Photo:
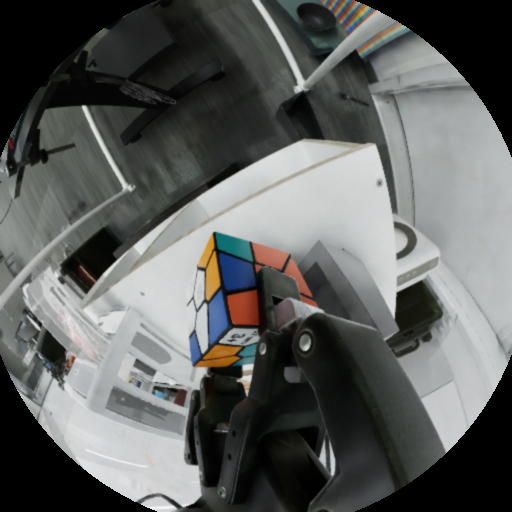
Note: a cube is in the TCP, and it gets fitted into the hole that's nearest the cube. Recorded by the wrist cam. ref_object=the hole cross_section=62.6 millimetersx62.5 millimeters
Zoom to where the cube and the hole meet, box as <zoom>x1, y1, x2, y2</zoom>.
<zoom>180, 180, 430, 430</zoom>
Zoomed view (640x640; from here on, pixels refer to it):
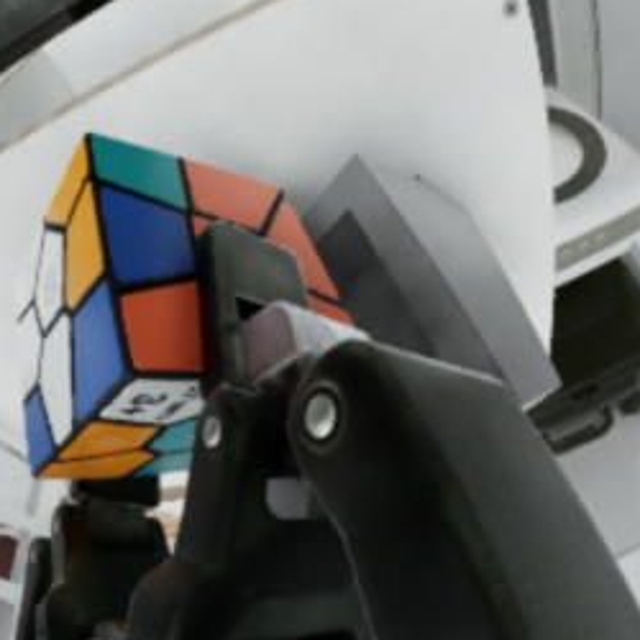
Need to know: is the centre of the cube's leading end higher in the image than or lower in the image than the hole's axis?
Higher
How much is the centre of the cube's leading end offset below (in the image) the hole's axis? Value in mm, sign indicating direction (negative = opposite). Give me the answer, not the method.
-6.2
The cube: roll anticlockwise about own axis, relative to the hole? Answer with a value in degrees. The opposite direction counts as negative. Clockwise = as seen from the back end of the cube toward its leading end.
0
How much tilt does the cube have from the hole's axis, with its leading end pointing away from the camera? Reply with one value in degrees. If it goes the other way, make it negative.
0
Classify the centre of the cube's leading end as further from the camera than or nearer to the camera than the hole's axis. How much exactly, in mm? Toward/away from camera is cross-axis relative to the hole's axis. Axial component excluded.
3.3 mm further
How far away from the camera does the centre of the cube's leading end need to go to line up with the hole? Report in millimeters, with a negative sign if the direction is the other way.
-3.3
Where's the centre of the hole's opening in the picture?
[325, 353]
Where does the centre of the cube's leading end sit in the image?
[258, 331]
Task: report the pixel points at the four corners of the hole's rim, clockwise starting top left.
[348, 207], [456, 389], [296, 485], [236, 325]
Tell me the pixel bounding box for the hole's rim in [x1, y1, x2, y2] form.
[236, 207, 456, 485]
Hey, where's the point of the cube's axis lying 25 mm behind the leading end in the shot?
[180, 327]
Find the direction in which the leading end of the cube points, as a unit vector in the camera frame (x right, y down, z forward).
[0.83, 0.21, 0.52]
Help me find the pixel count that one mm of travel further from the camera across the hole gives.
2.5
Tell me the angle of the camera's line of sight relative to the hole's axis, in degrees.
41
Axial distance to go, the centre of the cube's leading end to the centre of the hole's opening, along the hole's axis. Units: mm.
24.2 mm
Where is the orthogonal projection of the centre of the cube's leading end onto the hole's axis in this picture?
[265, 354]
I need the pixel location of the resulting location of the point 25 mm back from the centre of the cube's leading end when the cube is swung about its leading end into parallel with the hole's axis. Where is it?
[180, 327]
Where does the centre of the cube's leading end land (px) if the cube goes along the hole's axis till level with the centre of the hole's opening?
[318, 333]
